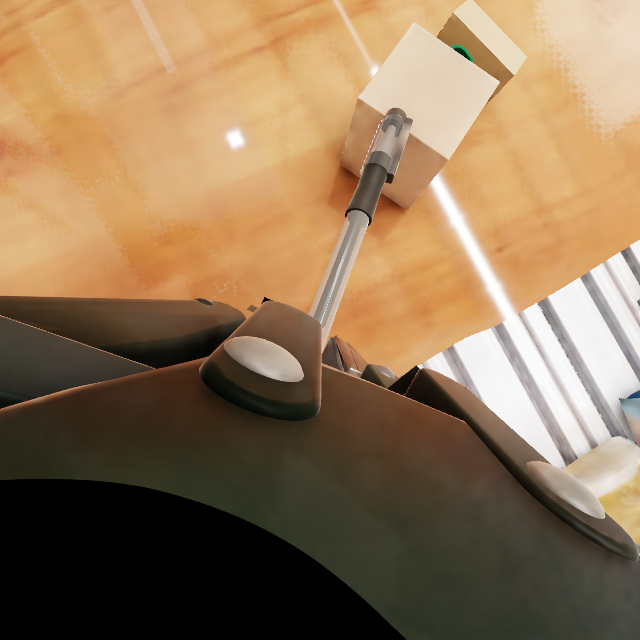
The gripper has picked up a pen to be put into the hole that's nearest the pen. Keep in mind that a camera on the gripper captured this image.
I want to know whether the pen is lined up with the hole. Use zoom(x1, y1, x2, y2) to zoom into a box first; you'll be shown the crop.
zoom(340, 0, 560, 220)
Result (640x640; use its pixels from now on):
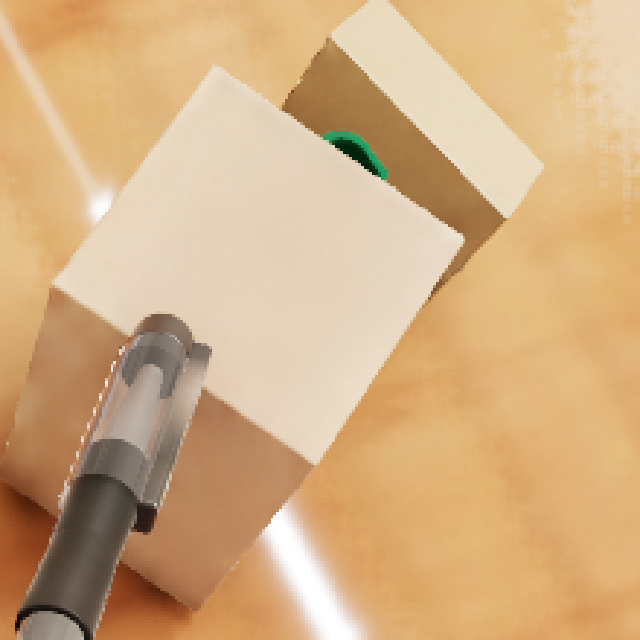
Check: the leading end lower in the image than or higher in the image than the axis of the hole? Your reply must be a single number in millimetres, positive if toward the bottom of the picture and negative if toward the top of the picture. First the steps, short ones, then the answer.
Leading end at (169, 345), hole at (341, 177)
Gap along the axis ≈ 104.6 mm
Pushed straight in, it lands at (366, 141)
Its miss has a component of 40.6 px toward the top of the picture
Scale that way ≈ 5.55 px/mm
Offset = 40.6 / 5.55 = 7.3 mm
So: -7.3
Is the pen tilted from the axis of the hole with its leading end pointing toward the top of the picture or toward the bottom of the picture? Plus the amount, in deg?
Up, 9°
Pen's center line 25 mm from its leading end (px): (133, 444)
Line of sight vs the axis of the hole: 22°
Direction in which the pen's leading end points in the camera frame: [0.32, -0.86, 0.40]
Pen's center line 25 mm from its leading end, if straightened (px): (104, 413)
